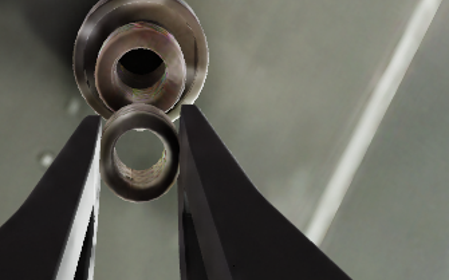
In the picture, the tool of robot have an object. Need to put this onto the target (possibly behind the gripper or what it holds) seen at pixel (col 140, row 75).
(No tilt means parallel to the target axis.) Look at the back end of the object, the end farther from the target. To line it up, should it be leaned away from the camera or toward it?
Away
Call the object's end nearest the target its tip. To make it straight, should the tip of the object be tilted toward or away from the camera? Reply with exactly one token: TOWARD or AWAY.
TOWARD
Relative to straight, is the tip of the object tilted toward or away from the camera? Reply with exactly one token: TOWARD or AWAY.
AWAY
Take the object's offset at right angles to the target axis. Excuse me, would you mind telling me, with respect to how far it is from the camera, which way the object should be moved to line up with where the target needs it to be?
Nearer the camera
